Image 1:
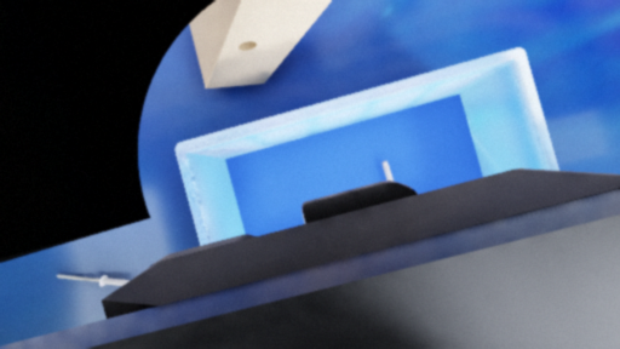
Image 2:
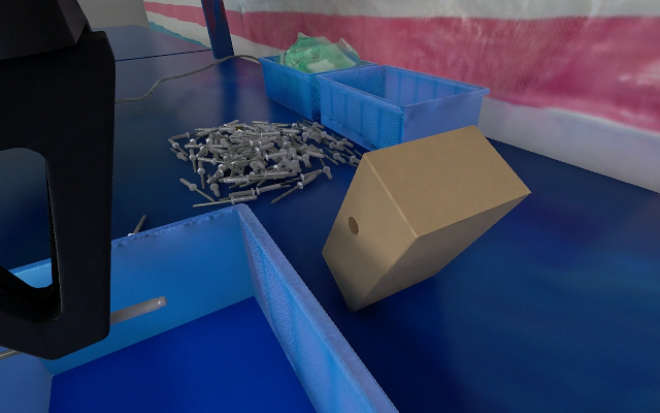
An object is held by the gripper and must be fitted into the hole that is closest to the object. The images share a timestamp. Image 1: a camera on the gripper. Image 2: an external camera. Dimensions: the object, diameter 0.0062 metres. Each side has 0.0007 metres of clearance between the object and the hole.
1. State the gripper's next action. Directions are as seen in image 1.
Move the object 6.4 mm left and 2.6 mm farther from the camera. Then slide it straight in.
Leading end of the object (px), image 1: (304, 207)
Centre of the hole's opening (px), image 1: (247, 46)
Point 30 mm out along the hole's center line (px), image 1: (265, 117)
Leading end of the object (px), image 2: (167, 299)
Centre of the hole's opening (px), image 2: (353, 225)
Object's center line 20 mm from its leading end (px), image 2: (90, 325)
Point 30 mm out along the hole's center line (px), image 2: (281, 250)
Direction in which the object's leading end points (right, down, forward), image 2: [0.88, -0.26, 0.40]
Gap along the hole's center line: 69.3 mm
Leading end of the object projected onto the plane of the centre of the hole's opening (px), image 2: (362, 230)
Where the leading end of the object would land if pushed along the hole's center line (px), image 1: (262, 39)
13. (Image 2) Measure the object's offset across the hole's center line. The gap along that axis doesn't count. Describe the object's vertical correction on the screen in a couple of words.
Move it up
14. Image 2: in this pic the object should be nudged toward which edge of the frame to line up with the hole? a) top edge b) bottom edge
a
